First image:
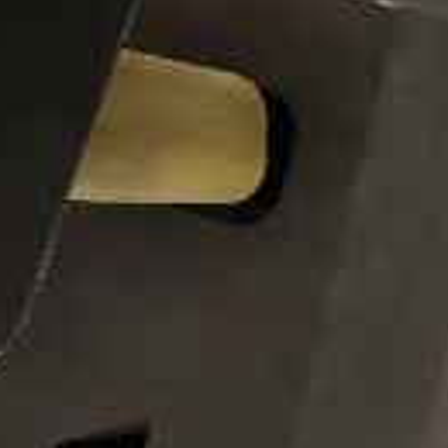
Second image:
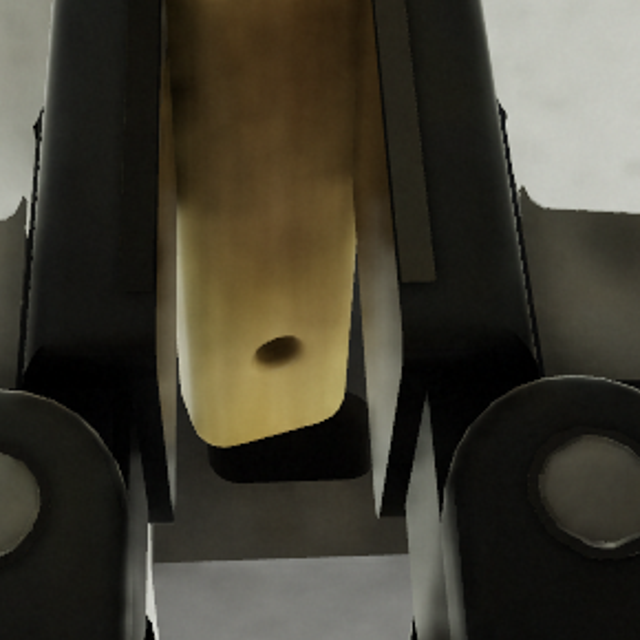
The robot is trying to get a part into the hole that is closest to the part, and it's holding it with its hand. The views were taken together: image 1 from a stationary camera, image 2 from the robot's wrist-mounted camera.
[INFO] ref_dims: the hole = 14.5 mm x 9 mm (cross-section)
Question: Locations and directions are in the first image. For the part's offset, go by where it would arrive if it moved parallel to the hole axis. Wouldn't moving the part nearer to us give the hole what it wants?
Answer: No

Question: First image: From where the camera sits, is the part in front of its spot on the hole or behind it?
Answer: in front

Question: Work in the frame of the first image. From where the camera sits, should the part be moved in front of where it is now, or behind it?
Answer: behind

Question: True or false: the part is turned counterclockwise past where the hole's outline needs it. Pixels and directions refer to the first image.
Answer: True
